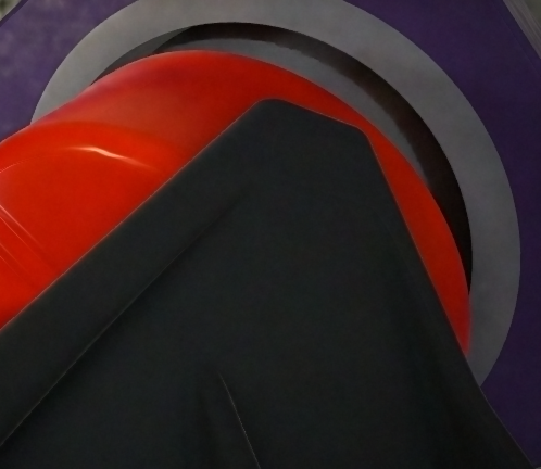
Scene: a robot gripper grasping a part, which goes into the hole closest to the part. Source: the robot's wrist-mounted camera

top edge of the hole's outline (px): [246, 22]
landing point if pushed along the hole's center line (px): [250, 255]
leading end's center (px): [231, 274]
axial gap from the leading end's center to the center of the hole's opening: 6.9 mm
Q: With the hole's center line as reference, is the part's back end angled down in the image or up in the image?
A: down
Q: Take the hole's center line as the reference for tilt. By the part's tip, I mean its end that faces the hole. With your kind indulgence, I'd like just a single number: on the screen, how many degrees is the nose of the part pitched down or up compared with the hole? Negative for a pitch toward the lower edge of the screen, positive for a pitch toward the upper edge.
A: +10°
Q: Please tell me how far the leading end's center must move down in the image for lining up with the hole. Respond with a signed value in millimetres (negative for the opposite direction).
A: -0.6
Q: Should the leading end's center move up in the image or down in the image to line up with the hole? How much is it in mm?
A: up, 0.6 mm
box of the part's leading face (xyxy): [52, 50, 470, 462]
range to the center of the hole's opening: 11.1 cm
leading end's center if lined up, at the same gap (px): [214, 267]
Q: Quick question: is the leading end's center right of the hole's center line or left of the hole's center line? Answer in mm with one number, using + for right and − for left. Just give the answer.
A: 2.2
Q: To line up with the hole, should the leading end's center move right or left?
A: left
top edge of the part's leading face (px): [221, 49]
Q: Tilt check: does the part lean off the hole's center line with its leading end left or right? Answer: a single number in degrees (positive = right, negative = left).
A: 8
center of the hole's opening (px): [234, 248]
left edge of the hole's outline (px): [47, 213]
